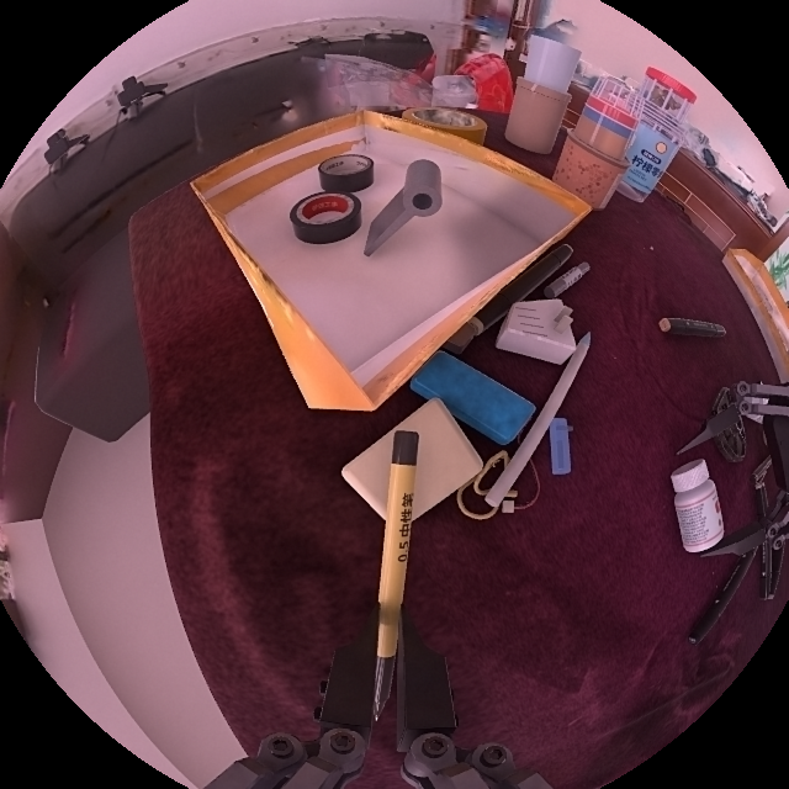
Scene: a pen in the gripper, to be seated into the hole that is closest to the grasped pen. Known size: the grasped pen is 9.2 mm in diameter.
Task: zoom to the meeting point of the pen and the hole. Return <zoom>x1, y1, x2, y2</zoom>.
<zoom>270, 140, 690, 560</zoom>
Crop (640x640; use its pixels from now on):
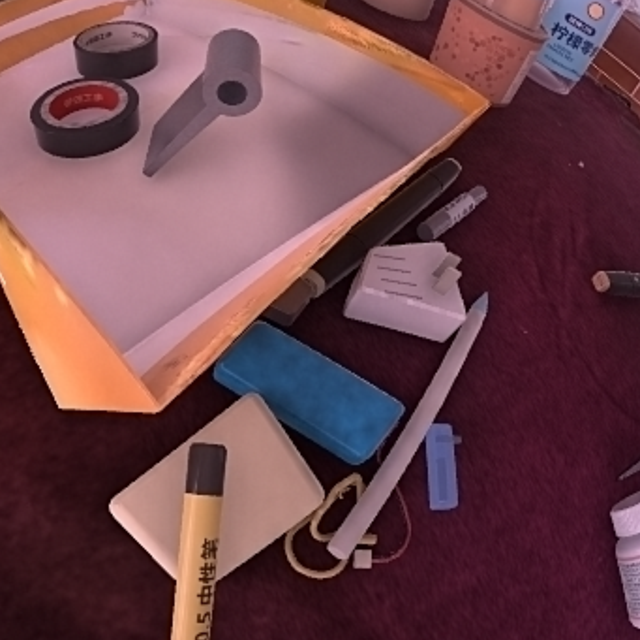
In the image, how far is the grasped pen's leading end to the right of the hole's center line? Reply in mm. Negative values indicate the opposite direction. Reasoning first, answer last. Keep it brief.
Leading end at (208, 444), hole at (231, 93)
Gap along the axis ≈ 147.5 mm
Pushed straight in, it lands at (231, 92)
Its miss has a component of 0.3 px to the left
Scale that way ≈ 2.4 px/mm
Offset = 0.3 / 2.4 = 0.1 mm
Answer: -0.1
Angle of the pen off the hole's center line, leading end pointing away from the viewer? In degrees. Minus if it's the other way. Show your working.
If it were straight, the pen would be seen about 74° from end-on
It's seen about 87° from end-on
Its tail end leans 87 - 74 = 13° away from the viewer, so its leading end points toward the viewer
Answer: -13
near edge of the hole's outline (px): (232, 80)
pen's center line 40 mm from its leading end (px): (193, 606)
